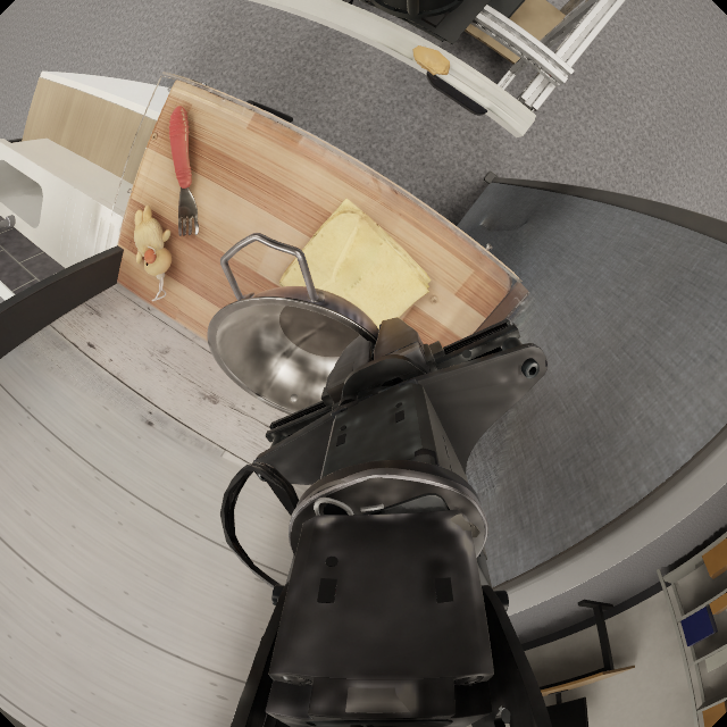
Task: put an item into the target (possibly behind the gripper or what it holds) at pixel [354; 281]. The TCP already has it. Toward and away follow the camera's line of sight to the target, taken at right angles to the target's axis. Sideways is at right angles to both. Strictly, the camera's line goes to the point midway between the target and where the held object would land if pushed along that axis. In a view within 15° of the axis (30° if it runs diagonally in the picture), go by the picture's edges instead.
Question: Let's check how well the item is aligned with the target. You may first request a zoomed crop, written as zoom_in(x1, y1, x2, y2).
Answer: zoom_in(210, 80, 510, 380)
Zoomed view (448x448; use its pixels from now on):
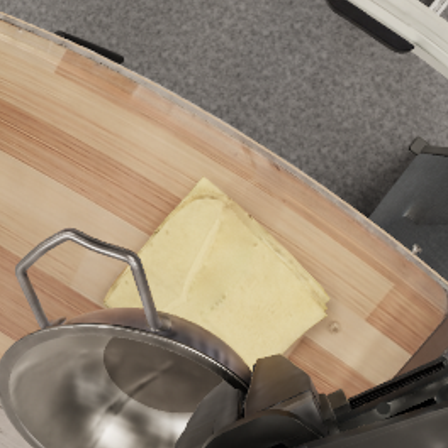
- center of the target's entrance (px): (214, 301)
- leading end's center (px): (162, 370)
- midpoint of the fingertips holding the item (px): (262, 392)
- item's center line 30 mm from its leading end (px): (136, 436)
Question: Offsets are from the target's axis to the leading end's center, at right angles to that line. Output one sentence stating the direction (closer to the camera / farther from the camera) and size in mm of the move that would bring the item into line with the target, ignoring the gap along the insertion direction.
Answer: Move it 17.7 mm farther from the camera.
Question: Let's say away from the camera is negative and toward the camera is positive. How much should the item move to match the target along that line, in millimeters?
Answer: -17.7 mm
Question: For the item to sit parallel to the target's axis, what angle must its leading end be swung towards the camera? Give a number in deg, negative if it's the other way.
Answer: -21
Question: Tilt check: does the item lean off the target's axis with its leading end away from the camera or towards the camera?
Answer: towards
